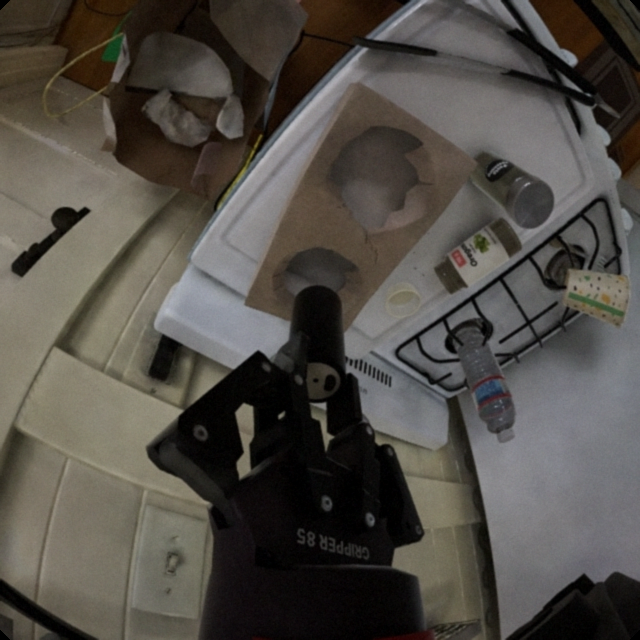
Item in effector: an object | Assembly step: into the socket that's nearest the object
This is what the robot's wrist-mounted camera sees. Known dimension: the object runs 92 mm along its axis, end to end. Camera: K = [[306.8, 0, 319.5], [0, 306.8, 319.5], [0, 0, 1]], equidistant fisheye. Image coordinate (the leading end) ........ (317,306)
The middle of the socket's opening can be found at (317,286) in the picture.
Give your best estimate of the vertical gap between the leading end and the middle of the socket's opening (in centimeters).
2.65

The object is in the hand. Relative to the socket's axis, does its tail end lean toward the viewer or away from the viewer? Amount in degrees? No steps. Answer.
13° toward

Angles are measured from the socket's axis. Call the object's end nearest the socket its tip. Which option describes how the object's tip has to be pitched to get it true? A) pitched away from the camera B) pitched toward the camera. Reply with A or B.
B

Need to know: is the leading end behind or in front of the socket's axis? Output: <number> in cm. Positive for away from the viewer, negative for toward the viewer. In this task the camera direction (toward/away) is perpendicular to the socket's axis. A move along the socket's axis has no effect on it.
0.11

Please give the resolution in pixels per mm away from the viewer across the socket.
0.9

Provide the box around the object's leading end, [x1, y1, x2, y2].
[293, 284, 341, 327]

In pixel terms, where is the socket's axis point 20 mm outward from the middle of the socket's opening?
(317,300)

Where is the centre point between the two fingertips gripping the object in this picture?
(318,363)

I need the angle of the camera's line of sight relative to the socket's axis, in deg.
38

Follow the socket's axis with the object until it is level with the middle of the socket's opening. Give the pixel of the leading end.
(317,286)

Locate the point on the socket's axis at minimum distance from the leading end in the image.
(317,305)
